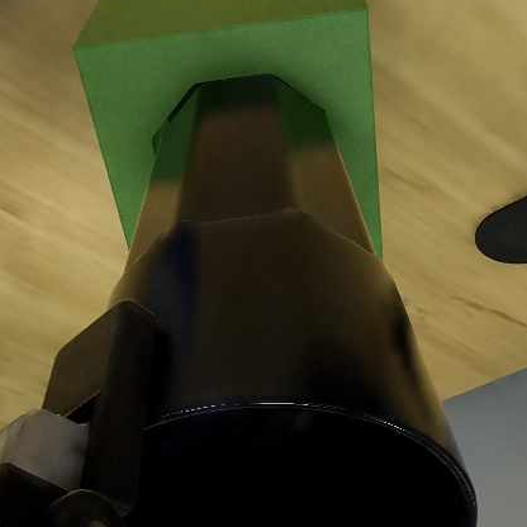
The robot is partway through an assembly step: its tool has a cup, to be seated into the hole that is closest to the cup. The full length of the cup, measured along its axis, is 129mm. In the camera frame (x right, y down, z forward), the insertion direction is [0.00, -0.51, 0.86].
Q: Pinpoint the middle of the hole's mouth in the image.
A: (246, 160)
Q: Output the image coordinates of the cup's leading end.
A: (247, 148)
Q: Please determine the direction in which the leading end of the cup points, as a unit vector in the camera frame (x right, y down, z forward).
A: [-0.01, -0.57, 0.82]
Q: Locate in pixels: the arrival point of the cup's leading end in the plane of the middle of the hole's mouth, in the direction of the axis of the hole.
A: (247, 143)
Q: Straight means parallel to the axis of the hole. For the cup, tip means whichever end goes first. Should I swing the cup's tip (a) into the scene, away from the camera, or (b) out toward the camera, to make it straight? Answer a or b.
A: a
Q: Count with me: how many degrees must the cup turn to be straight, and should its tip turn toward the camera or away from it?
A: 4 degrees, away from the camera.
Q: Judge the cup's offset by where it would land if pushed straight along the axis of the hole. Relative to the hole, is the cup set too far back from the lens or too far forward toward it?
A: Too far forward toward the lens, 6.1 mm.
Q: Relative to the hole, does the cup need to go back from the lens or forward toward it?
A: Back from the lens, 6.1 mm.
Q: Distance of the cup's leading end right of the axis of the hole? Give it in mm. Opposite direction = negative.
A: 0.5
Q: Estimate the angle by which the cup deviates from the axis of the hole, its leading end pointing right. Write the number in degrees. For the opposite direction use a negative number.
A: -1
